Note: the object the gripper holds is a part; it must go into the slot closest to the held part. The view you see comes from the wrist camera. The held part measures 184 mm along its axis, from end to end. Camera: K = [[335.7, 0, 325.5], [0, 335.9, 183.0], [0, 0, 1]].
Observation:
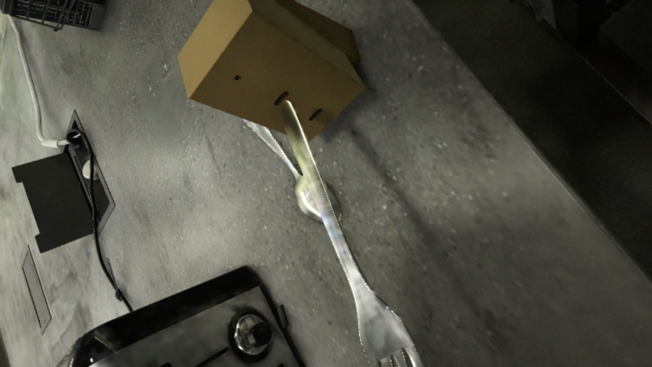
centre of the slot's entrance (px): (281, 98)
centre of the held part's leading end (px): (283, 103)
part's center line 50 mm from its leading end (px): (307, 160)
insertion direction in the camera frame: [-0.36, -0.80, 0.47]
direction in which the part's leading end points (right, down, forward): [-0.33, -0.74, 0.58]
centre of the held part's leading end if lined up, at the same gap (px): (288, 114)
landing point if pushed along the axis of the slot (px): (275, 86)
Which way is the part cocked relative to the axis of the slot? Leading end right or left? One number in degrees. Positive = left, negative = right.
0
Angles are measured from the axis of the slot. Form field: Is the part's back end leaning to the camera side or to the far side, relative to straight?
The back end leans 7° to the camera side.
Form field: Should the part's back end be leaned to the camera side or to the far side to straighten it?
The back end should be leaned 7° to the far side.
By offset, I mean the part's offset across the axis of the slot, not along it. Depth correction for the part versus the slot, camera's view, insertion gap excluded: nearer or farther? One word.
farther
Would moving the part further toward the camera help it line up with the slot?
No
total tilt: 7 deg
